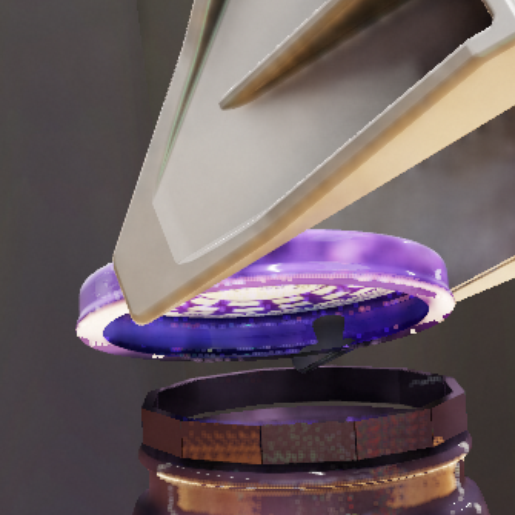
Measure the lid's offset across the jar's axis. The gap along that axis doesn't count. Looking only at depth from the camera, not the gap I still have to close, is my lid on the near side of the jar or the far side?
It's on the near side.
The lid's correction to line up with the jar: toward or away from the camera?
Away
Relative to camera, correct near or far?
Far
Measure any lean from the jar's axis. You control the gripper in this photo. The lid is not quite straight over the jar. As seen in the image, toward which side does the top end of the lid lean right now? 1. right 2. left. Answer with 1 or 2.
2
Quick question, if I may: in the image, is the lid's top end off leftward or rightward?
It is off 2° leftward.
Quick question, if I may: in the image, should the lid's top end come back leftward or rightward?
It should come back 2° rightward.
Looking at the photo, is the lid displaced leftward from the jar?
Yes
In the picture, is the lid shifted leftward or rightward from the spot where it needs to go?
It's shifted leftward.
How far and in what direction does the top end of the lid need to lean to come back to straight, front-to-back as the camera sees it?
19° toward the camera
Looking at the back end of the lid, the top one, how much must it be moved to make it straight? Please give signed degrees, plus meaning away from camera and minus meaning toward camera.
-19°
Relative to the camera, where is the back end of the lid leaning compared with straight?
Away from the camera
